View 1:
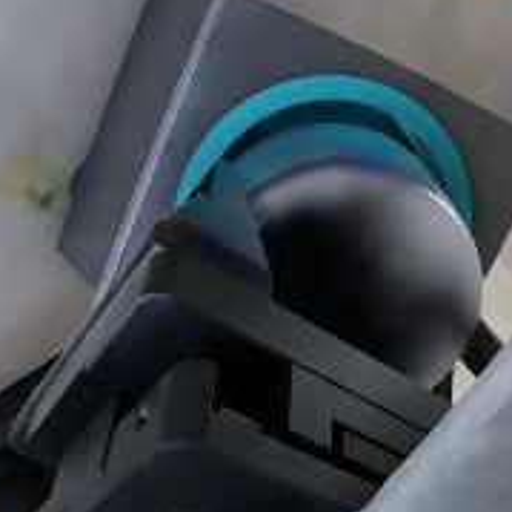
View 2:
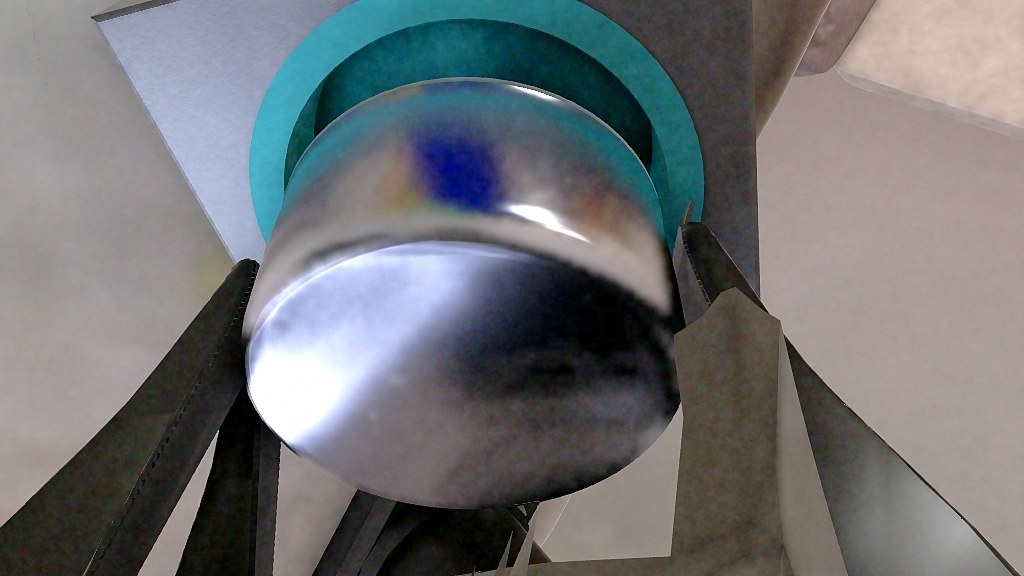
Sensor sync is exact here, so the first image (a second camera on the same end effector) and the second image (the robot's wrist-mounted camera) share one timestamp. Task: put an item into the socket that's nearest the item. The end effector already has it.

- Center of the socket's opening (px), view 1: (328, 231)
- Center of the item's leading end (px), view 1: (322, 247)
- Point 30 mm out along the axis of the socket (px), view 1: (354, 270)
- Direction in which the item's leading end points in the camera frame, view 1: [-0.07, -0.48, 0.87]
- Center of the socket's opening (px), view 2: (476, 216)
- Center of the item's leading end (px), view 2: (474, 247)
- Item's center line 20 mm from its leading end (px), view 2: (470, 322)
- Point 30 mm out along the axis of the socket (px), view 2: (464, 313)
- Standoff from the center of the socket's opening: 5.0 mm
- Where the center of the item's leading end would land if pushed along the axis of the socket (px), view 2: (475, 233)
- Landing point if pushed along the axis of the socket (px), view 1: (318, 241)
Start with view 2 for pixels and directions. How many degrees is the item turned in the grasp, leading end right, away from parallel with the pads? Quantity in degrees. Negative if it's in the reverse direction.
-0.1
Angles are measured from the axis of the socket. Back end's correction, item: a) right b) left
b
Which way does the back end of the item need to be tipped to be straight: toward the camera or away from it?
The back end needs to be tipped toward the camera.
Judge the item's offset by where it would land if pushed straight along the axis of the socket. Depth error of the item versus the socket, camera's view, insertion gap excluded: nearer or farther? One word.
farther
